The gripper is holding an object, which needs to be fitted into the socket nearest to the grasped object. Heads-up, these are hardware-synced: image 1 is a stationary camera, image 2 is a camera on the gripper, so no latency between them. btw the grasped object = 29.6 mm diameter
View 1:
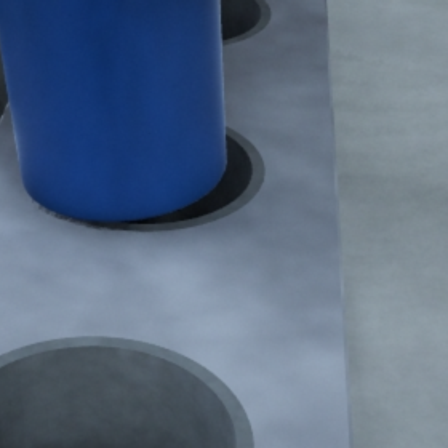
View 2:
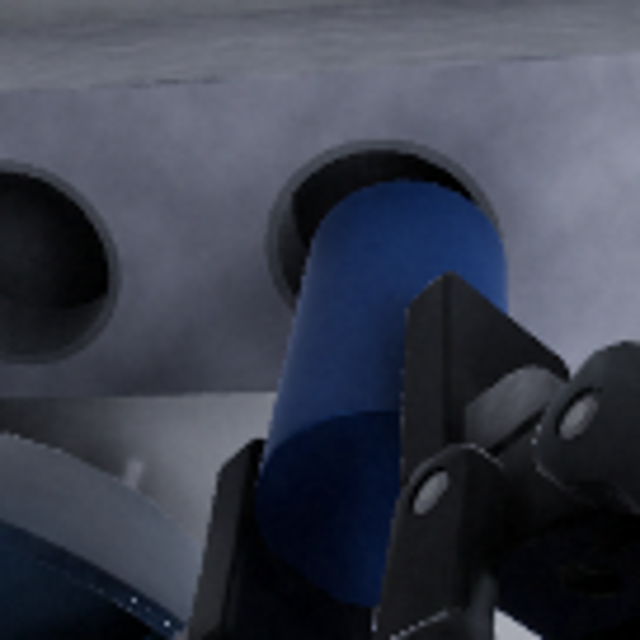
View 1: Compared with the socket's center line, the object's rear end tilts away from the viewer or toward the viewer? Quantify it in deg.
Away, 0.5°
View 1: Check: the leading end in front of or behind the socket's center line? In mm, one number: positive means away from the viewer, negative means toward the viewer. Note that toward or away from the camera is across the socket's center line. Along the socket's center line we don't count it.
-3.2
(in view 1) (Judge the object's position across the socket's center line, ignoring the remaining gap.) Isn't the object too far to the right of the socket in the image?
No
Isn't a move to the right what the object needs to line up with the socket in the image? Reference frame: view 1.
Yes
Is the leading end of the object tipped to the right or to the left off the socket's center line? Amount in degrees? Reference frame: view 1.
Right, 4.9°
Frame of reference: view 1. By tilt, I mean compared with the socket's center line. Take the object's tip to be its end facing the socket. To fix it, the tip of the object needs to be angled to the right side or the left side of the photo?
It needs to be angled to the left side.
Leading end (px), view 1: (124, 168)
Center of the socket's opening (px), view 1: (144, 165)
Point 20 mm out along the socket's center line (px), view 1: (145, 38)
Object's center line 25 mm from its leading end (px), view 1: (107, 3)
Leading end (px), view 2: (407, 267)
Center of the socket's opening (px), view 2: (383, 249)
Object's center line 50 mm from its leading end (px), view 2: (387, 463)
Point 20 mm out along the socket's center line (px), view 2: (372, 306)
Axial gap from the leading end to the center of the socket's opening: 1.3 mm
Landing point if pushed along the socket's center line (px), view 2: (407, 264)
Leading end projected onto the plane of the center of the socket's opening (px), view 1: (124, 176)
